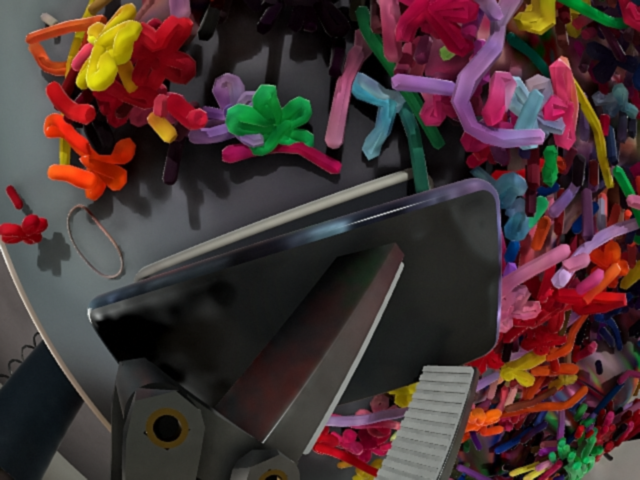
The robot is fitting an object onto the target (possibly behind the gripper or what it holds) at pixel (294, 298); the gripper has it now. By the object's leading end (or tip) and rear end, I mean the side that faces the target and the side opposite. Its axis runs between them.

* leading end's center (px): [297, 333]
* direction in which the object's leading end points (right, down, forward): [-0.07, -0.36, 0.93]
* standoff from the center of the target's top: 35.9 mm
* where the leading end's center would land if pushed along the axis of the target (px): [297, 288]

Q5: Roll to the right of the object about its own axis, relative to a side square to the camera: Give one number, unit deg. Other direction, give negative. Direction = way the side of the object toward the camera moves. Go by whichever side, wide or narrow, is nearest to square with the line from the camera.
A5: -18.5

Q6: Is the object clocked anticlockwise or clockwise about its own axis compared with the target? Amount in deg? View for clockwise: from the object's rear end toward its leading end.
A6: clockwise, 2.5°

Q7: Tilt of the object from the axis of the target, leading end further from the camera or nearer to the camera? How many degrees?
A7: nearer, 0.2°

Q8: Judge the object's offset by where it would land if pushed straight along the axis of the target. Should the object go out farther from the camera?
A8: Yes
